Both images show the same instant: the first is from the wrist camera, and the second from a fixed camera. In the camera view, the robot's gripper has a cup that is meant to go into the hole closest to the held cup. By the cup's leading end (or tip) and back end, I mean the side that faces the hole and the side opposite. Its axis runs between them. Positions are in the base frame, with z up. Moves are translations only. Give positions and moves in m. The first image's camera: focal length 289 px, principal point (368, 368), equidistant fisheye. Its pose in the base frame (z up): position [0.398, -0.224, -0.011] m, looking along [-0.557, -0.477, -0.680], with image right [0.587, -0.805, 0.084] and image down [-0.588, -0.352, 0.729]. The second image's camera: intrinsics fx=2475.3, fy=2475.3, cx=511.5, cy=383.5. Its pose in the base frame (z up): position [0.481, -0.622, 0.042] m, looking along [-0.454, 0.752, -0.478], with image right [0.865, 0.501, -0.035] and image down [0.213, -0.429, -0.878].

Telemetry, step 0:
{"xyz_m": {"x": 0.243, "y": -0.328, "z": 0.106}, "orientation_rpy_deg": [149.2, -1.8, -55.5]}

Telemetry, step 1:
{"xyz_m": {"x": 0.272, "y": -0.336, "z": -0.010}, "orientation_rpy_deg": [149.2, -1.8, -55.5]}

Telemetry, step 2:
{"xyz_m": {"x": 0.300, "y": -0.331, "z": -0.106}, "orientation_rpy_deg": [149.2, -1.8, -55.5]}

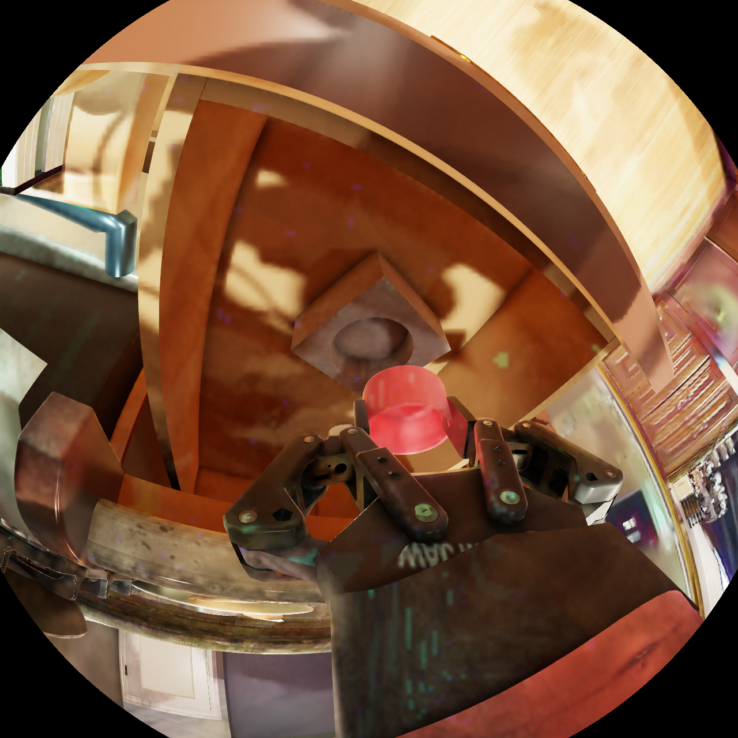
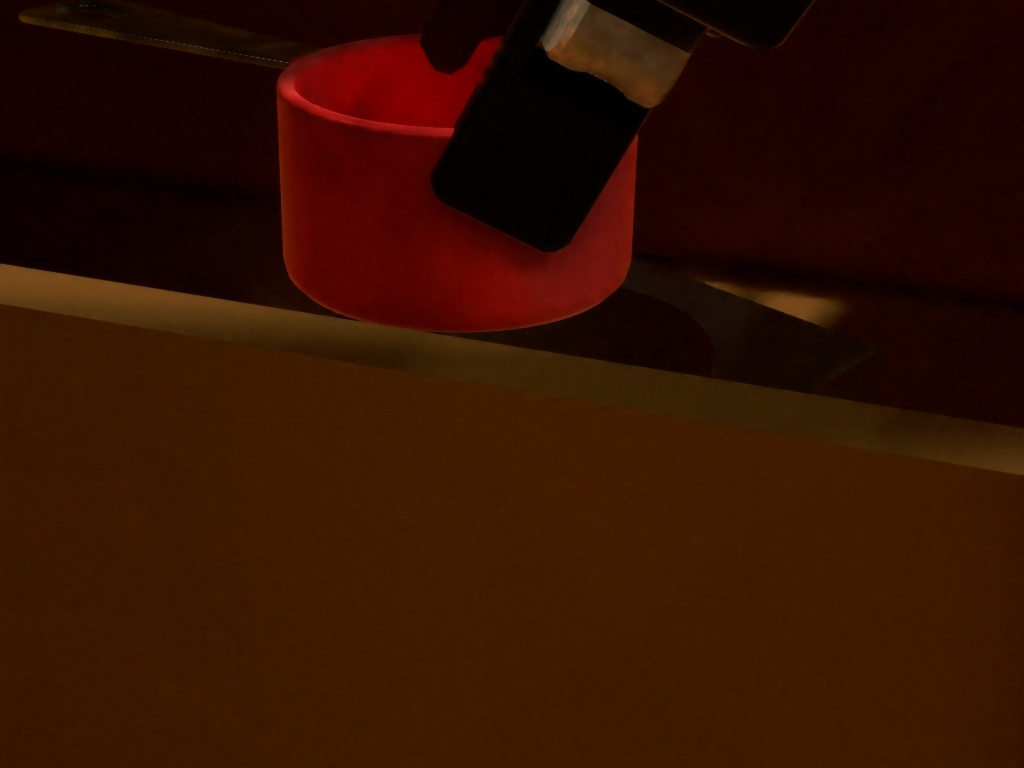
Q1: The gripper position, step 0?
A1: {"x": 0.243, "y": -0.328, "z": 0.106}
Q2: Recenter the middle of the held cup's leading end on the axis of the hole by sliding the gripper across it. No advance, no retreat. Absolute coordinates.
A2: {"x": 0.301, "y": -0.308, "z": -0.106}
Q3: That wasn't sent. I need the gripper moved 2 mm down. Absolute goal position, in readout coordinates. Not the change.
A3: {"x": 0.300, "y": -0.331, "z": -0.108}
